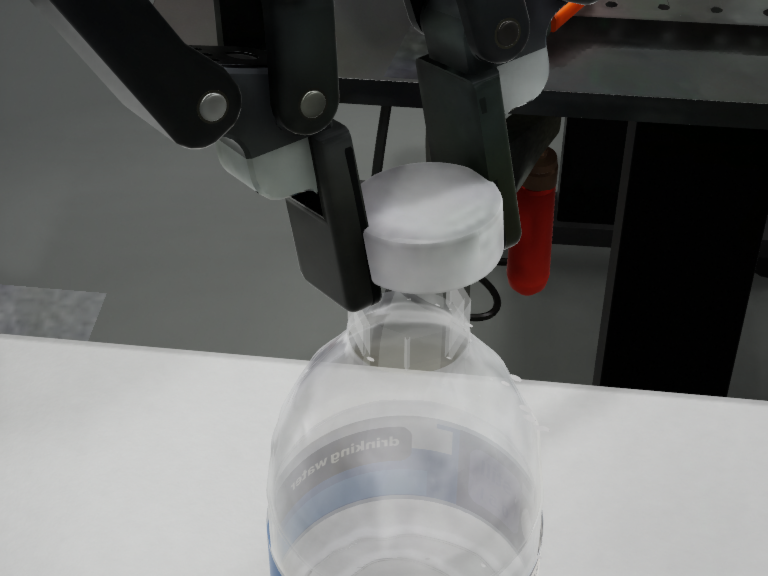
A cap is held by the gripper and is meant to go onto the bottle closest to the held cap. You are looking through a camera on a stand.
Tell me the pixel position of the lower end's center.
(427, 252)
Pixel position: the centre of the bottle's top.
(408, 298)
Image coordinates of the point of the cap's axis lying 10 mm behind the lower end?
(425, 208)
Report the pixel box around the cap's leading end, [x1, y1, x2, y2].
[352, 210, 504, 296]
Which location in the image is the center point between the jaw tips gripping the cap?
(411, 260)
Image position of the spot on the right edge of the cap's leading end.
(504, 249)
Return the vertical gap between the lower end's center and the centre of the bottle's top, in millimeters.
10 mm
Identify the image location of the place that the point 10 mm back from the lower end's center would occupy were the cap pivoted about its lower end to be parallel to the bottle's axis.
(428, 211)
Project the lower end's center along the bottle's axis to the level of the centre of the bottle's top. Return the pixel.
(426, 290)
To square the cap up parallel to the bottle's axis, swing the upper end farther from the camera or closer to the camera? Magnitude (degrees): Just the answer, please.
closer, 6°
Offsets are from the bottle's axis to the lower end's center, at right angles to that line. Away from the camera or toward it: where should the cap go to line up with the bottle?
Toward it
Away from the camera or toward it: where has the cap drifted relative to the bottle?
Away from it
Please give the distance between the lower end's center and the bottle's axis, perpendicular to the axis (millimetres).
4 mm
